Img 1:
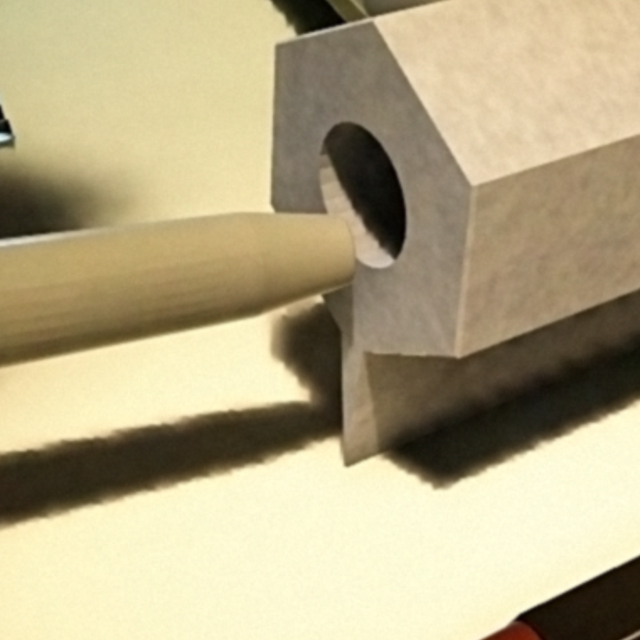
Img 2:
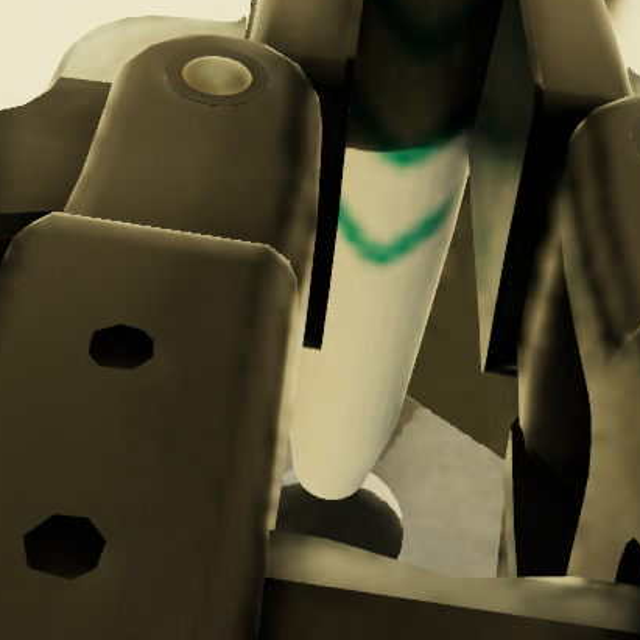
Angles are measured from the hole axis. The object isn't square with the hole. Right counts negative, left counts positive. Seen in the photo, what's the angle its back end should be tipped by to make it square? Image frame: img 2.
12.0°
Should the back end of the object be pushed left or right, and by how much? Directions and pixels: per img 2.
Left, 12.0°
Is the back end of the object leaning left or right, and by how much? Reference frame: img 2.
Right, 12.0°
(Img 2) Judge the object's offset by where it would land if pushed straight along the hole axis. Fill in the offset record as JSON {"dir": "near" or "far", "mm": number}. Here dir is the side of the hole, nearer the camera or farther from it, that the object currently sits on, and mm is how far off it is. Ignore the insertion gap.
{"dir": "far", "mm": 6}
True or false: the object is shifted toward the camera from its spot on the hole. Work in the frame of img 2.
False
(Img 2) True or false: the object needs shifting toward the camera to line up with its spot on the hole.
True
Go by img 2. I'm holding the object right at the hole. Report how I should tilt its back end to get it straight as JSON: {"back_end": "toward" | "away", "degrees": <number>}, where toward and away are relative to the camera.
{"back_end": "away", "degrees": 5.3}
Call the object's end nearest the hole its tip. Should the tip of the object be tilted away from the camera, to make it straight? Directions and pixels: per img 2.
No
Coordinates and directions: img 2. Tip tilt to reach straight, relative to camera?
5.3° toward the camera.
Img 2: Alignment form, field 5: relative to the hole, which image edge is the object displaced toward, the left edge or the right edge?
Right edge
